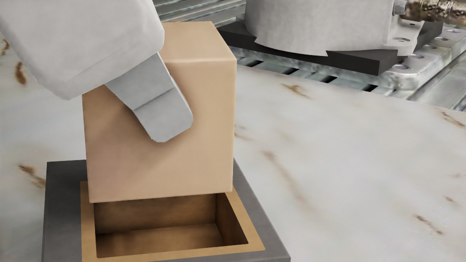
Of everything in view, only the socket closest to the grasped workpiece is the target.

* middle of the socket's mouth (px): (164, 212)
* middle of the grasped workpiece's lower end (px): (156, 165)
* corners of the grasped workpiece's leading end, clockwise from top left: (90, 142), (210, 135), (233, 192), (89, 204)
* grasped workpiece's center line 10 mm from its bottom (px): (155, 146)
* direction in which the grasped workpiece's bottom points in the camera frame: [-0.02, 0.91, 0.40]
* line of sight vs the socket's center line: 60°
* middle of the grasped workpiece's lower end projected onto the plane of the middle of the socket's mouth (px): (156, 196)
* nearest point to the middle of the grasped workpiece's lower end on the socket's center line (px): (164, 180)

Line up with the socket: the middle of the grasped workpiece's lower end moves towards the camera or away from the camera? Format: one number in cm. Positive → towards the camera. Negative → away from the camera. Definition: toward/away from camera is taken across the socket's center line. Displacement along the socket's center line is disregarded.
1.54

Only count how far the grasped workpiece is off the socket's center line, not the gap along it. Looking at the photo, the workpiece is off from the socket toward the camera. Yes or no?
No

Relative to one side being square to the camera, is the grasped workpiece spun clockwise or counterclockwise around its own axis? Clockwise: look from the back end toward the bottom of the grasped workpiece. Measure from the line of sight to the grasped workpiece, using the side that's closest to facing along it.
counterclockwise

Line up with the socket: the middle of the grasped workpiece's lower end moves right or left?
right

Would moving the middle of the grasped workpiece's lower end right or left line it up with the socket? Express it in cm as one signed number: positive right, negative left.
0.36

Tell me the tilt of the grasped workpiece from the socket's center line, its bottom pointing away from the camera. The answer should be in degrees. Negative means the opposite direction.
1

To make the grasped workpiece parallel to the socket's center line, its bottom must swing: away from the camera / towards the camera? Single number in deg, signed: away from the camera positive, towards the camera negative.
-1

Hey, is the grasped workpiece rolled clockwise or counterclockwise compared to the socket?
clockwise
